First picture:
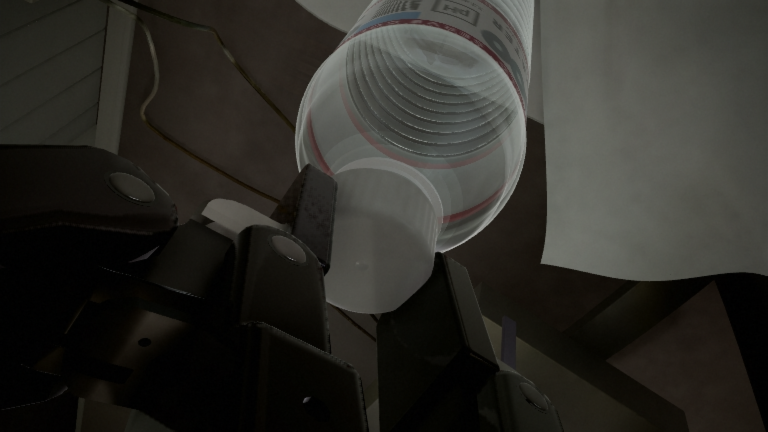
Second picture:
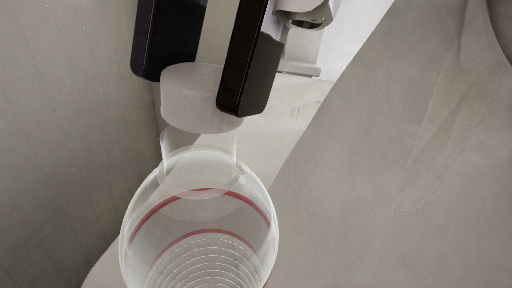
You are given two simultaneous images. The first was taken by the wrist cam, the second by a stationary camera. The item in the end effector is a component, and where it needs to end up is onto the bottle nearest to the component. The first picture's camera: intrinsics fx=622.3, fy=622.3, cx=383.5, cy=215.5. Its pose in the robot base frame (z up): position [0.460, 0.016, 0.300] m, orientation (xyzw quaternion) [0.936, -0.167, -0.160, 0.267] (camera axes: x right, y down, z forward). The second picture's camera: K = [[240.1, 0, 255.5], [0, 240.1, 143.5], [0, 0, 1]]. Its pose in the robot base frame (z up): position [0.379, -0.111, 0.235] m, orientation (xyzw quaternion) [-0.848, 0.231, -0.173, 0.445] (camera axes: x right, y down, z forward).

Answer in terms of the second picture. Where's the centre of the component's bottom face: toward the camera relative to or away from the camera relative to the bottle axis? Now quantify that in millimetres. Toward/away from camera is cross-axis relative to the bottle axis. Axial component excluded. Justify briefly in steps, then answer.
The second picture: leading end at (204, 112), bottle at (201, 166)
The first picture: leading end at (371, 225), bottle at (382, 213)
Let g be the gap along the axis, d the offset away from the second picture's camera, and s the offset to the right in the second picture
s ≈ 1.7 mm
In the second picture it looks 18.2 mm out along the axis: 0.78 g + 0.62 d - 0.01 s = 18.2
In the first picture it looks 3.0 mm out along the axis: 0.59 g - 0.76 d - 0.28 s = 3.0
Solving: g = 16.7 mm, d = 8.4 mm
So: 8.4 mm away

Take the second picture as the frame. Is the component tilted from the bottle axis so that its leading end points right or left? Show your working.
Leading end at (204, 112)
10 mm back along its center line: (206, 84)
If it were straight, that would be at (203, 83)
The difference has a component of 2.8 px right
At about 3.22 px/mm, that's 2.8 / 3.22 = 0.9 mm
Its rear end leans asin(0.9 / 10) = 5° that way, so its leading end points left
So: Left
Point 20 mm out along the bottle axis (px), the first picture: (361, 266)
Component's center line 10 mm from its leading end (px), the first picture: (363, 256)
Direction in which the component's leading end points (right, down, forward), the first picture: [0.12, -0.58, 0.80]
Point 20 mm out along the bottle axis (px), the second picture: (198, 114)
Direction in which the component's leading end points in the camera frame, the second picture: [-0.18, 0.82, 0.55]
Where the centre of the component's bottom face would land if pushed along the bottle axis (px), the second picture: (205, 152)
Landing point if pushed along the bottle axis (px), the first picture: (387, 183)

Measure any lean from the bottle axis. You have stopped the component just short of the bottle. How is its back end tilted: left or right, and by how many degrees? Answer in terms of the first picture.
Right, 5°

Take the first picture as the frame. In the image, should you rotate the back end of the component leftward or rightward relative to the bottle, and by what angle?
Leftward, 5°
